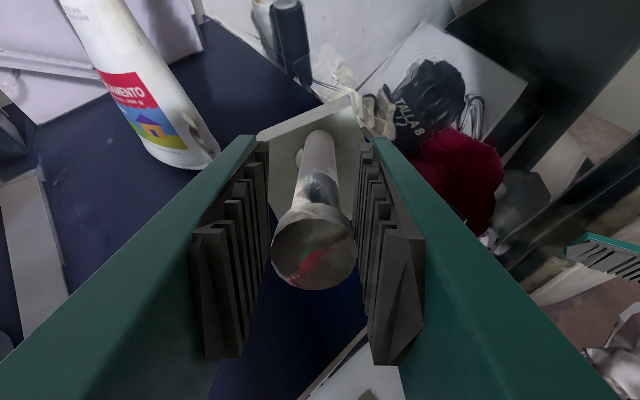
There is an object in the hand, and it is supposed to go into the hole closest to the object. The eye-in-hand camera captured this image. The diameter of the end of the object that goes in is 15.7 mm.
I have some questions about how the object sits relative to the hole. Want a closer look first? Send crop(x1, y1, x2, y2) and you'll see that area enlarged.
crop(270, 70, 390, 190)
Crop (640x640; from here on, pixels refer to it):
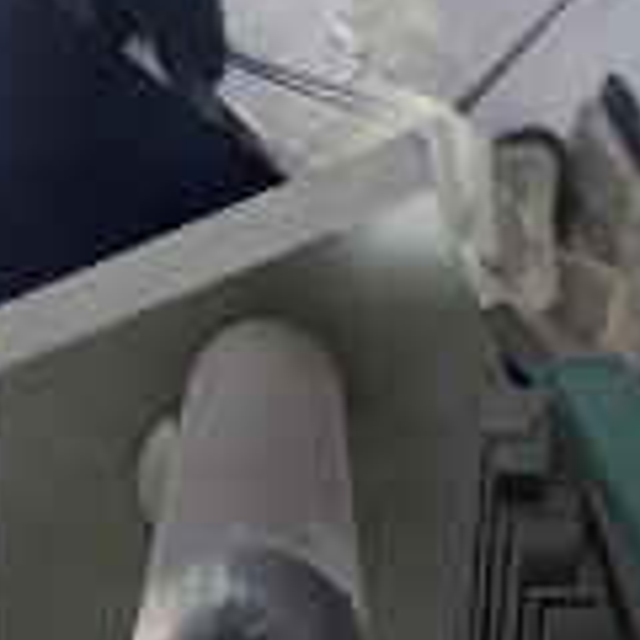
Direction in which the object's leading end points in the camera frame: [0.01, -0.43, 0.90]
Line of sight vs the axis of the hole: 17 deg
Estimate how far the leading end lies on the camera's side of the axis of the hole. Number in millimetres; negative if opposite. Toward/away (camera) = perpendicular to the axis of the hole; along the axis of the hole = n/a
10.6
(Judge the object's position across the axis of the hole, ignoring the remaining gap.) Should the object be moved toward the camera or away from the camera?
away from the camera
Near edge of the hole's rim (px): (227, 403)
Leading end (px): (264, 395)
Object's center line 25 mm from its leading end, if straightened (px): (258, 461)
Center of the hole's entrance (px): (216, 481)
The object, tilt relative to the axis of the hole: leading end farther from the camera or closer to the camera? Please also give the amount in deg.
1 deg closer
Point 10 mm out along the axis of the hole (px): (211, 509)
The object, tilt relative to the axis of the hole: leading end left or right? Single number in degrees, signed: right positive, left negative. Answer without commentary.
-1
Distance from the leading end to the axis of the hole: 11.3 mm
